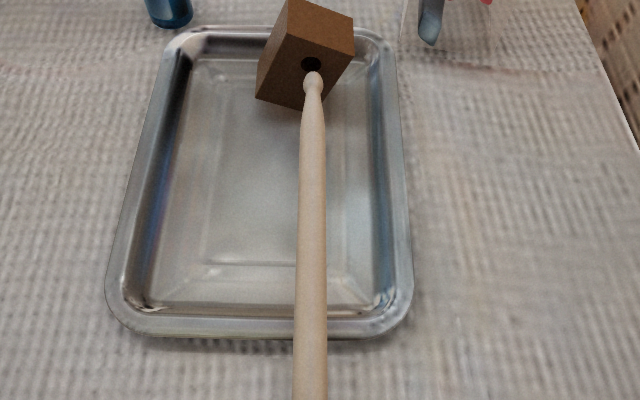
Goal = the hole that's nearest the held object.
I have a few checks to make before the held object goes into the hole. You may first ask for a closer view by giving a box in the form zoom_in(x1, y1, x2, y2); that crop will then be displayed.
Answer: zoom_in(250, 30, 370, 150)
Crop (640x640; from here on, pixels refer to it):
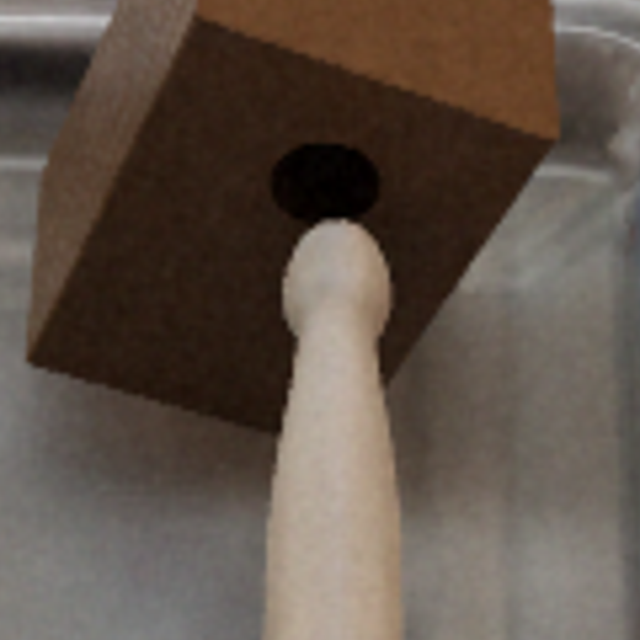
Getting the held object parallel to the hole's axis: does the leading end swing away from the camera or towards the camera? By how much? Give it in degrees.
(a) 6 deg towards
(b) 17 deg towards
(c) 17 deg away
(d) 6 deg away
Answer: a
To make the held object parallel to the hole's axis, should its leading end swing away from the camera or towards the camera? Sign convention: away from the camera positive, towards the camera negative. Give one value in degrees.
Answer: -6
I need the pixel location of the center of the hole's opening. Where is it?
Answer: (325, 184)
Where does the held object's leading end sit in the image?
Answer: (337, 235)
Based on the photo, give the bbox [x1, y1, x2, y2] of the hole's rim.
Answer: [268, 142, 381, 225]
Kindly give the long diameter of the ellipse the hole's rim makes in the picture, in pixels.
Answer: 112
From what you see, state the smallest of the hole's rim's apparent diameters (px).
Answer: 82
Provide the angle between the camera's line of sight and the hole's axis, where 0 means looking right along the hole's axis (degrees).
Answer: 45
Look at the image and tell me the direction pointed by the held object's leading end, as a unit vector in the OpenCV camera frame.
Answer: [0.00, -0.83, 0.56]
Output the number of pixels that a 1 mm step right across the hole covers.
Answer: 7.7
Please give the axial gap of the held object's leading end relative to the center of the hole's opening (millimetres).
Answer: 8.5
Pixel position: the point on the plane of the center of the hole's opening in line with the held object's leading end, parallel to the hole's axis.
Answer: (338, 186)
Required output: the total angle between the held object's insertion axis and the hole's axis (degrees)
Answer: 6
